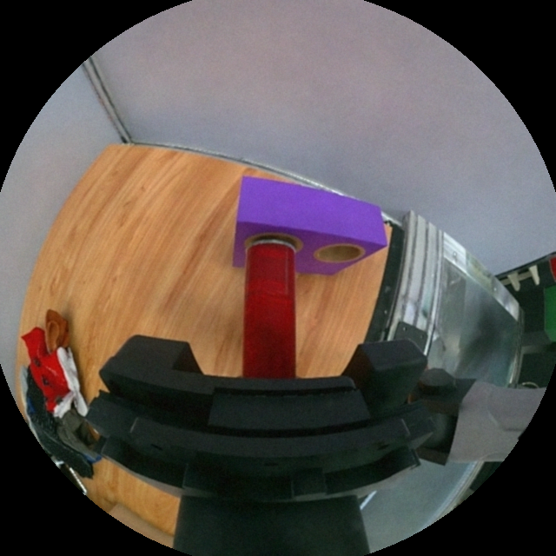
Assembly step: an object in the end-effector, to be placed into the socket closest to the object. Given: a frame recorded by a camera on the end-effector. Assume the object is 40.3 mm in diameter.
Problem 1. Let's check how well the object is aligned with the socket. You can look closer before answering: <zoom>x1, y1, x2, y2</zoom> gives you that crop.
<zoom>160, 190, 380, 410</zoom>
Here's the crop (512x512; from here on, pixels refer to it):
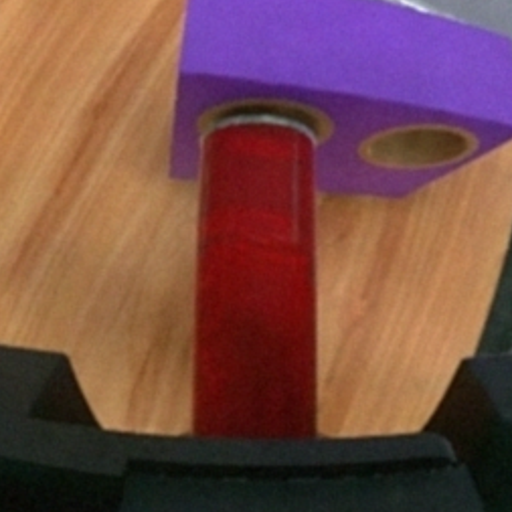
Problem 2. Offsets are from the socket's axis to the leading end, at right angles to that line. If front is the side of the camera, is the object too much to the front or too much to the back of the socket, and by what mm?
Too much to the front, 5.0 mm.
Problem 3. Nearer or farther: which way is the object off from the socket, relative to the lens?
Nearer
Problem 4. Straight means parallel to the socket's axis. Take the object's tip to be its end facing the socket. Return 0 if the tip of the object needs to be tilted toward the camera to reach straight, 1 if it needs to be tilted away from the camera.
0
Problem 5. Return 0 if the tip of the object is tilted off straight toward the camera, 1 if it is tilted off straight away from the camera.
1
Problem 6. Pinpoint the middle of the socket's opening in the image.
(265, 129)
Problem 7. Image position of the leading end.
(258, 141)
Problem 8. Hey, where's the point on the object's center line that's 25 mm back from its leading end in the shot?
(256, 209)
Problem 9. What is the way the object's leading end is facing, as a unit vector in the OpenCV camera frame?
[0.01, -0.96, 0.29]
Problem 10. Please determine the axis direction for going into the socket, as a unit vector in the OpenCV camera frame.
[0.02, -0.97, 0.24]
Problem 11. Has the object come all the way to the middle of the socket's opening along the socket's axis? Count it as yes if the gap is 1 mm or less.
no
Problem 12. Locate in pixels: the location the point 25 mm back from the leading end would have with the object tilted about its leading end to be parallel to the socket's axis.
(256, 210)
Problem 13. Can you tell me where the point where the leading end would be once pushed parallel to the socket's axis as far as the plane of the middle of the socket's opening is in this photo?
(258, 123)
